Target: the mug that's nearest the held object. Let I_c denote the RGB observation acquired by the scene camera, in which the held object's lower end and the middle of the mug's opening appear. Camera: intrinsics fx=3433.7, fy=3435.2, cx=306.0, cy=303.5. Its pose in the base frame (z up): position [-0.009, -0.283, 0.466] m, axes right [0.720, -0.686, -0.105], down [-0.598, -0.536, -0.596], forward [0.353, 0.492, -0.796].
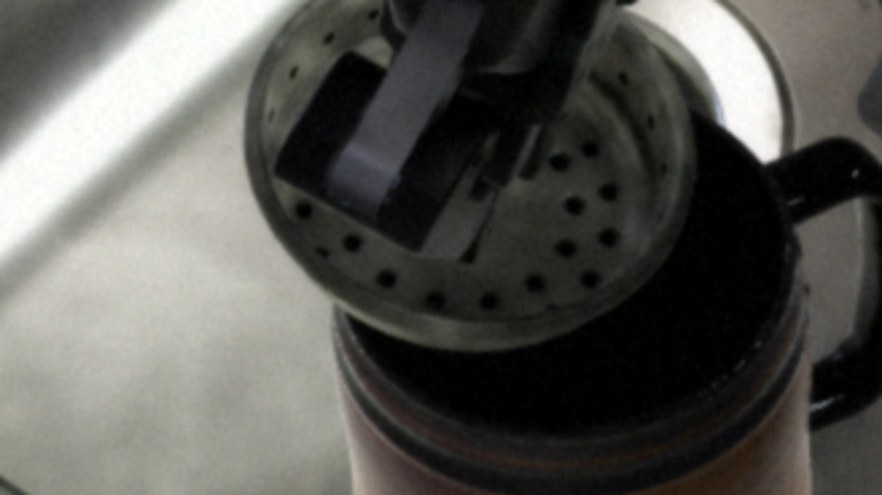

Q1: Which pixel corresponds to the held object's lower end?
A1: (457, 204)

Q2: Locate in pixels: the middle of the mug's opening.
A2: (564, 252)

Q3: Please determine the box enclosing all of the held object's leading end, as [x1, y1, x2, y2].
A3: [288, 65, 624, 350]

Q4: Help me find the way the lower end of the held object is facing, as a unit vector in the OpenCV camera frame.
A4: [-0.07, 0.51, 0.86]

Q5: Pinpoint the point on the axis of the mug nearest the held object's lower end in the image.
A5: (562, 219)

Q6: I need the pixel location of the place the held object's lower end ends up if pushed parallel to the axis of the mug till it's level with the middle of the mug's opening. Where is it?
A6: (460, 238)

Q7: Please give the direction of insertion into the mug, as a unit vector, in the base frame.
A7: [0.00, 0.00, -1.00]

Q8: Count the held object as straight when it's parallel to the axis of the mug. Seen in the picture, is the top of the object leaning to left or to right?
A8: right

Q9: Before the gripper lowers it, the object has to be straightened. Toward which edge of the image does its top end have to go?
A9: Left

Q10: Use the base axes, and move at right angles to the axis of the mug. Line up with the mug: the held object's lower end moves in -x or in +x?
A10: +x

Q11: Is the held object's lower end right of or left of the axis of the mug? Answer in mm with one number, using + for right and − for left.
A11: -19.2

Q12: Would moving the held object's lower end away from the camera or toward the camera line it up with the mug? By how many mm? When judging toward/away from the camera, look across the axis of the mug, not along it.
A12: 5.9 mm toward

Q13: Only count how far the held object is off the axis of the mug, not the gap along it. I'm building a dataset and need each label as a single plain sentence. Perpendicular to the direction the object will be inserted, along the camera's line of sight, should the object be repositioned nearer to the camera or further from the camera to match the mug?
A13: It should be repositioned nearer to the camera.

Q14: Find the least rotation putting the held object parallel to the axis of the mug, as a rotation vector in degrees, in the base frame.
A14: [-12, -3, 0]

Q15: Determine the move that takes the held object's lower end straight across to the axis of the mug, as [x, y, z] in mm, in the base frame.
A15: [10.5, -17.1, 0.0]

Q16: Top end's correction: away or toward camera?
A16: away

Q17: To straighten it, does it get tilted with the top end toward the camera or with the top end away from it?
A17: Top away

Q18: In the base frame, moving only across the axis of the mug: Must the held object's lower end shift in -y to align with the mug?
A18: yes
